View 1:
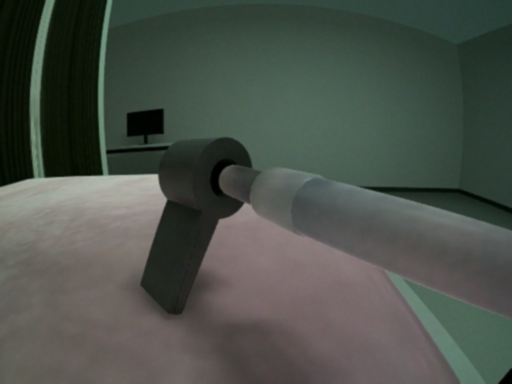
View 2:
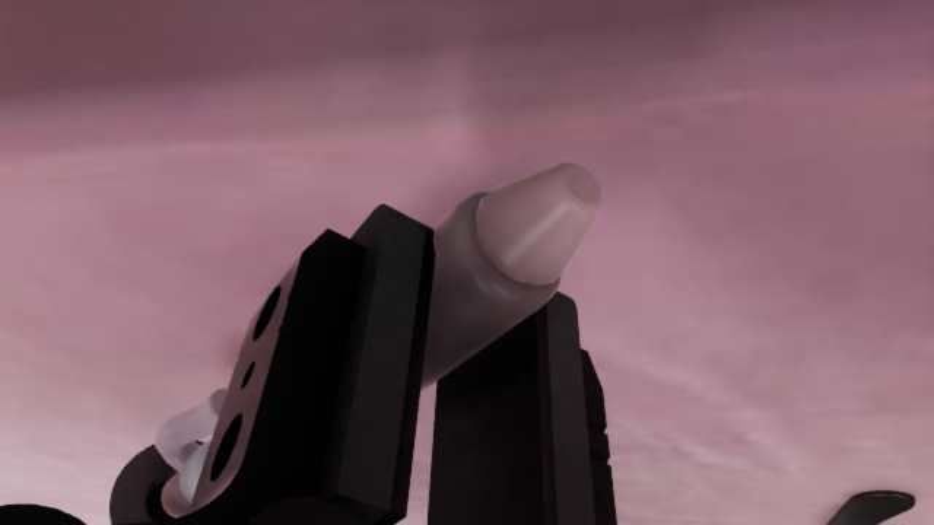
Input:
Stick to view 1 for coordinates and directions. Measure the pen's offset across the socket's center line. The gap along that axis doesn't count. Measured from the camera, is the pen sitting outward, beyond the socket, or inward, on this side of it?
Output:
Inward
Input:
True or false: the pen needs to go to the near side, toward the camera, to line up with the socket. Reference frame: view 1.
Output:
False
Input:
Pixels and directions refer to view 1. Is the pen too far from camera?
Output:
No
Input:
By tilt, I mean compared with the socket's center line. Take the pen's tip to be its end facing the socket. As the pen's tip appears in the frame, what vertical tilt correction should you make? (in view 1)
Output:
Tip tilted down
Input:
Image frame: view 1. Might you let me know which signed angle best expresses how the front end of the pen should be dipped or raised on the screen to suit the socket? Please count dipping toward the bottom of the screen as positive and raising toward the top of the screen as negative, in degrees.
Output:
+5.3°
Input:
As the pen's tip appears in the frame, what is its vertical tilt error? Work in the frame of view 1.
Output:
Tip tilted up
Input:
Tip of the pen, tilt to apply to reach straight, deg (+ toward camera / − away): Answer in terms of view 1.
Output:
10.9°
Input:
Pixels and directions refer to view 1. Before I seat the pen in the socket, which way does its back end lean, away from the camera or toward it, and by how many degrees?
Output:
Toward the camera, by 10.9 degrees.
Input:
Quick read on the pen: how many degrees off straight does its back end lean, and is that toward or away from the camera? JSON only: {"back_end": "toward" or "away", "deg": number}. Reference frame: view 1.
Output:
{"back_end": "toward", "deg": 10.9}
